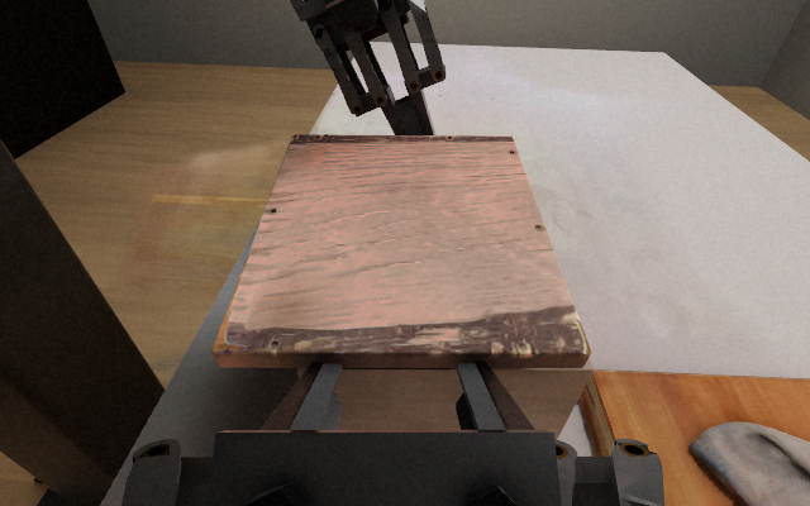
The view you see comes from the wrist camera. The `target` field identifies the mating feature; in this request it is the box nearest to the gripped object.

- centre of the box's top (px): [435, 257]
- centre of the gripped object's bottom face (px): [402, 231]
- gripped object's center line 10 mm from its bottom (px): [402, 217]
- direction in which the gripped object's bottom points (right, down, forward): [-0.01, 0.71, 0.70]
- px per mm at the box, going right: 1.5
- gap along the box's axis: 38 mm
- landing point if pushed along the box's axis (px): [401, 280]
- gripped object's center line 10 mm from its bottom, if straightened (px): [402, 216]

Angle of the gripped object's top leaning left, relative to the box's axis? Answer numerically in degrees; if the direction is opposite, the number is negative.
0

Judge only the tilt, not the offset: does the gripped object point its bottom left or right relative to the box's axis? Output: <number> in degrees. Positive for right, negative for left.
0

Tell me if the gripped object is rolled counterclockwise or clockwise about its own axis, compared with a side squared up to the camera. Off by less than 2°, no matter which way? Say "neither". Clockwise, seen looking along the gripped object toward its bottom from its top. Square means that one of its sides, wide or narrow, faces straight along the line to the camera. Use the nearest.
neither

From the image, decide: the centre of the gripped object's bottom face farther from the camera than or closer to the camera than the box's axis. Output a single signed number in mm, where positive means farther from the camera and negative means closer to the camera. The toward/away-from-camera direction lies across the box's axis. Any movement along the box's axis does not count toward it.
-23

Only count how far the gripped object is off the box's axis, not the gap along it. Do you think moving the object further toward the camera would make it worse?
Yes

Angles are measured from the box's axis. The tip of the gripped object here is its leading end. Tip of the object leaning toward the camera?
No
